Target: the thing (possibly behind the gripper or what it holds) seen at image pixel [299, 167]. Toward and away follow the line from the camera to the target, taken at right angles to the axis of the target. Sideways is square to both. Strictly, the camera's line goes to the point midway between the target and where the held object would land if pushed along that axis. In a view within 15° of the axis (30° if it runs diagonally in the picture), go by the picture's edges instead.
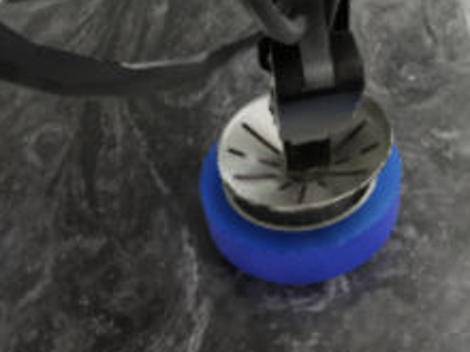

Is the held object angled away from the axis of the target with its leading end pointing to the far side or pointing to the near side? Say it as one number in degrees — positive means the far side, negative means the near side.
+1

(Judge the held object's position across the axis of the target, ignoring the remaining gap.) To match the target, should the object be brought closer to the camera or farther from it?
Farther

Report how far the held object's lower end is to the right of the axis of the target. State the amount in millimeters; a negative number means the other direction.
+4.4

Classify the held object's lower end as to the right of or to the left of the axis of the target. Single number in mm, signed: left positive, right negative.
-4.4

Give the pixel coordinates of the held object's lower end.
(307, 164)

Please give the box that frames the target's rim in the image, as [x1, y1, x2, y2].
[226, 117, 373, 226]

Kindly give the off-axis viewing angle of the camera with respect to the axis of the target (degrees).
45°

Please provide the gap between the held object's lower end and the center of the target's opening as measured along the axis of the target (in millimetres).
8.9 mm

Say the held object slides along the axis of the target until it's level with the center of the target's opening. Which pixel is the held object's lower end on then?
(309, 177)
